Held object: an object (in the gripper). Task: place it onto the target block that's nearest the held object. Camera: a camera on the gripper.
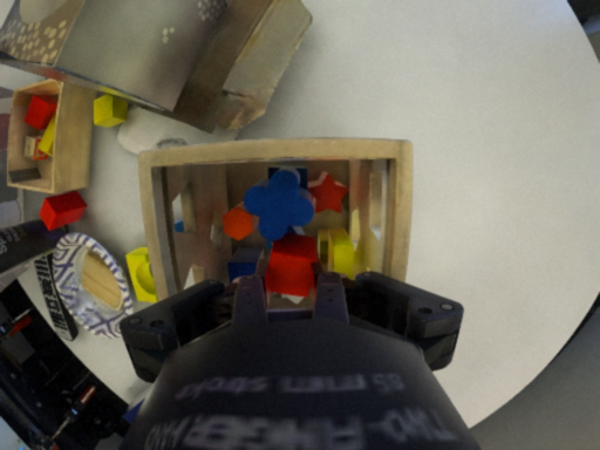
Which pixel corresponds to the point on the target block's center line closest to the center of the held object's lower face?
[282, 257]
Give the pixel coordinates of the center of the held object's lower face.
[291, 251]
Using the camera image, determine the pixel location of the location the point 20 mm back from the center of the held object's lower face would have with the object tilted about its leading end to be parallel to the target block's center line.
[289, 261]
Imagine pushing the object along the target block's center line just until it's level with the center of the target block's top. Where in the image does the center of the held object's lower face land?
[292, 240]
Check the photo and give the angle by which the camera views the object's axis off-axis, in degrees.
26
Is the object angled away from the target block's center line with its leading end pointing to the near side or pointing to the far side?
near side
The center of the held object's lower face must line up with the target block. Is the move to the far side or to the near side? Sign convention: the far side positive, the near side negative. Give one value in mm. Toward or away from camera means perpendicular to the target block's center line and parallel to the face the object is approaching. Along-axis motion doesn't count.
+6.0
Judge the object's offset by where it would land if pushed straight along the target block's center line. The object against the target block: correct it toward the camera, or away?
away
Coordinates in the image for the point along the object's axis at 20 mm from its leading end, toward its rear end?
[291, 265]
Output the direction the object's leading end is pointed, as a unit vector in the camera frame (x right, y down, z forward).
[-0.04, -0.35, 0.94]
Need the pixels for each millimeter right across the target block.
1.2
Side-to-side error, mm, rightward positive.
5.6 mm
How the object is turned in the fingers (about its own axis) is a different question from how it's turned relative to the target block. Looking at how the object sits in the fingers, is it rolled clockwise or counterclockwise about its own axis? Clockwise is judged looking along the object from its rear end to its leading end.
clockwise
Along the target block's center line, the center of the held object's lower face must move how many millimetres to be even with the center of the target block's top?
Unclear from this far: probably 21 to 45 mm. A closer look would settle it.
